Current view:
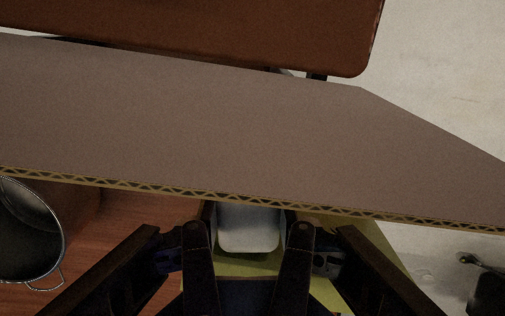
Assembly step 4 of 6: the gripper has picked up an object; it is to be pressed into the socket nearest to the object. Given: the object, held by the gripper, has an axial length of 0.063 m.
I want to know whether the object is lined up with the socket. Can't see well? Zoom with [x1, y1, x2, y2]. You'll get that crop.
[170, 150, 300, 280]
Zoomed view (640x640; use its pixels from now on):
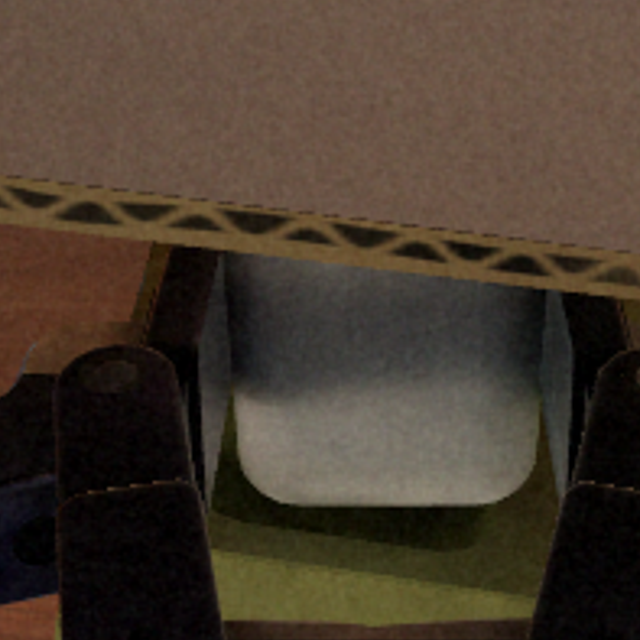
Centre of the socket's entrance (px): (343, 468)
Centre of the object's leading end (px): (387, 435)
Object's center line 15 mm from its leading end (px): (387, 357)
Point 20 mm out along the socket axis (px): (370, 345)
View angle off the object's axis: 39.9°
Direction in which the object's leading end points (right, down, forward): [0.00, 0.81, 0.58]
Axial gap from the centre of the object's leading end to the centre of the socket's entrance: 7.8 mm
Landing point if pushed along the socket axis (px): (376, 482)
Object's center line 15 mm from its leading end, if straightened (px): (409, 341)

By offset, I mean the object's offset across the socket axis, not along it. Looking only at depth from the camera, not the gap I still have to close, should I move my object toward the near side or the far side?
Toward the far side.

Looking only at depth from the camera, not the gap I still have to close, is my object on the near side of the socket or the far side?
It's on the near side.

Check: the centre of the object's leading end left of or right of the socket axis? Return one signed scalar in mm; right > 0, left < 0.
4.8

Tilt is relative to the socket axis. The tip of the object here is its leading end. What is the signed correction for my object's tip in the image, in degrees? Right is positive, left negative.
-9.0°

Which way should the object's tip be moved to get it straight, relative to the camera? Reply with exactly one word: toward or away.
toward

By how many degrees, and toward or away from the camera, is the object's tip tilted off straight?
14.5 degrees, away from the camera.
